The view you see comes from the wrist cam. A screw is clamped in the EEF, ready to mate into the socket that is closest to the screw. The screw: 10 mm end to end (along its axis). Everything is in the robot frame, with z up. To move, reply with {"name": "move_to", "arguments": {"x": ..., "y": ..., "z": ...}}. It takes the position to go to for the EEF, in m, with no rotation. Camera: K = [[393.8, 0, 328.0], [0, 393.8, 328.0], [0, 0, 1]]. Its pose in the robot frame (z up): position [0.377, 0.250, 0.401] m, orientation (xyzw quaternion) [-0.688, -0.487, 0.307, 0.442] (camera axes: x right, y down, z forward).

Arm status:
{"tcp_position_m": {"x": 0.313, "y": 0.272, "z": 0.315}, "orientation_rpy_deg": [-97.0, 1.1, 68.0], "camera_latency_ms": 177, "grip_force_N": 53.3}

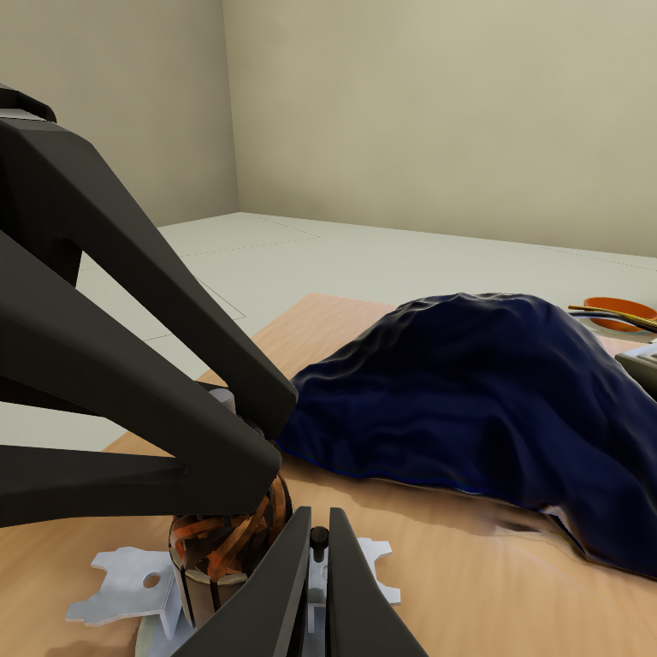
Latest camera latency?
177 ms
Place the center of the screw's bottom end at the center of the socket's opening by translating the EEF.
{"name": "move_to", "arguments": {"x": 0.312, "y": 0.275, "z": 0.307}}
